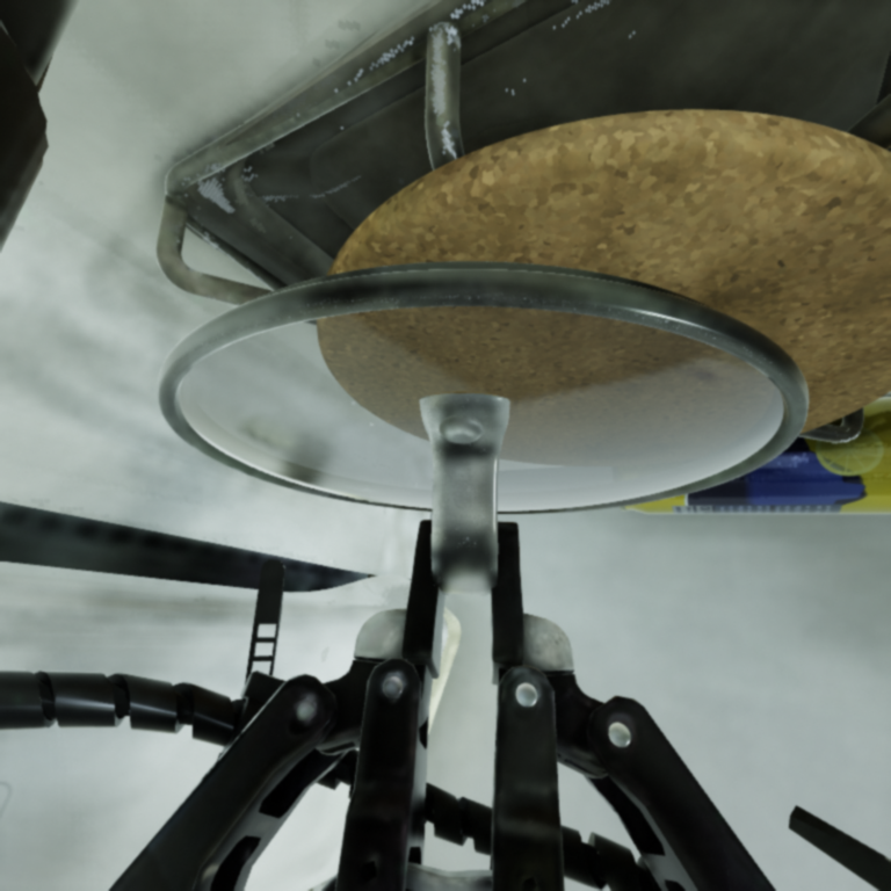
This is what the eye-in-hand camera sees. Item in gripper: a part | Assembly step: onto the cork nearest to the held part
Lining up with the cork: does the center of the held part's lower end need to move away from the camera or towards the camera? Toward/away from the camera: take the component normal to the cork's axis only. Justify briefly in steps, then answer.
Leading end at (470, 433), cork at (586, 389)
Gap along the axis ≈ 22.7 mm
Pushed straight on, it lands at (476, 368)
Its miss has a component of 19.6 px towards the camera
Scale that way ≈ 1.39 px/mm
Offset = 19.6 / 1.39 = 14.1 mm
Final answer: Away
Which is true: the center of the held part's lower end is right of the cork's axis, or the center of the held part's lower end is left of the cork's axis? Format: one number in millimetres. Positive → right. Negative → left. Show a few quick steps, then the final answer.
Leading end at (470, 433), cork at (586, 389)
Gap along the axis ≈ 22.7 mm
Pushed straight on, it lands at (476, 368)
Its miss has a component of 111.2 px left
Scale that way ≈ 3.06 px/mm
Offset = 111.2 / 3.06 = 36.3 mm
Final answer: -36.3
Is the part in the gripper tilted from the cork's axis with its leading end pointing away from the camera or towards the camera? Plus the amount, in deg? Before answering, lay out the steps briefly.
Leading end at (470, 433)
30 mm back along its center line: (468, 530)
If it were straight, that would be at (462, 529)
The difference has a component of 0.2 px away from the camera
At about 0.7 px/mm, that's 0.2 / 0.7 = 0.3 mm
Its back end leans asin(0.3 / 30) = 1° that way, so its leading end points towards the camera
Final answer: Towards, 1°
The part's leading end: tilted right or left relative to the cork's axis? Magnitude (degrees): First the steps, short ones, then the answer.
Leading end at (470, 433)
30 mm back along its center line: (468, 530)
If it were straight, that would be at (462, 529)
The difference has a component of 5.3 px right
At about 3.43 px/mm, that's 5.3 / 3.43 = 1.5 mm
Its back end leans asin(1.5 / 30) = 3° that way, so its leading end points left
Final answer: Left, 3°
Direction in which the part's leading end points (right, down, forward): [0.04, -0.95, 0.32]
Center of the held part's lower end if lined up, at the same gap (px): (586, 453)
